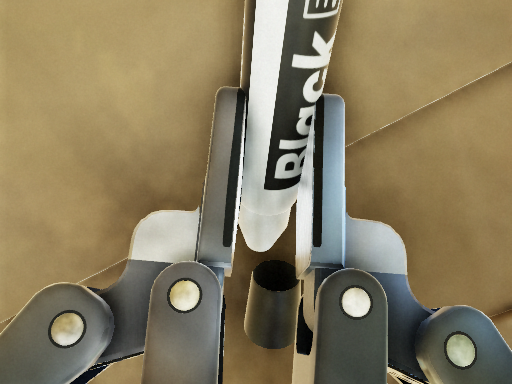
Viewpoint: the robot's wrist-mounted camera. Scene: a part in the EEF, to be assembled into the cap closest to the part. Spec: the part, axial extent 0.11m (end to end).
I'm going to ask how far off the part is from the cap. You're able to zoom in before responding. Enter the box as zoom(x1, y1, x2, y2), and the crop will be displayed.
zoom(110, 110, 370, 370)
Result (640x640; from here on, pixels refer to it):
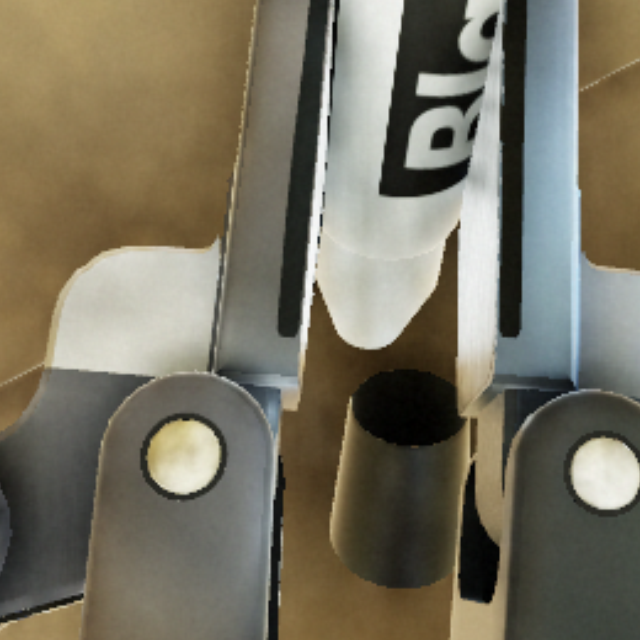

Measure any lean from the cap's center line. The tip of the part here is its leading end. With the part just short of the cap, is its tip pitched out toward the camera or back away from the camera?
Back away from the camera

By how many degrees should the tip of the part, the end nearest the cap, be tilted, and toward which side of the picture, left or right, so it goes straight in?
4° to the right

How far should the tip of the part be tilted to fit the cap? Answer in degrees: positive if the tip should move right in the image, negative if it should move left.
+4°
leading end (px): [367, 322]
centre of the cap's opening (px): [409, 407]
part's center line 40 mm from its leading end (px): [406, 46]
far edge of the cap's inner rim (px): [410, 371]
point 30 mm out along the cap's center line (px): [426, 201]
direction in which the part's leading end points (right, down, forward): [-0.09, 0.73, 0.68]
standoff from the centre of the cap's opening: 12.7 mm
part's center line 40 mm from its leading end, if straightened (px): [385, 2]
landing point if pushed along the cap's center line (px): [363, 404]
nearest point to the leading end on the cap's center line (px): [416, 326]
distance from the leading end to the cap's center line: 5.9 mm
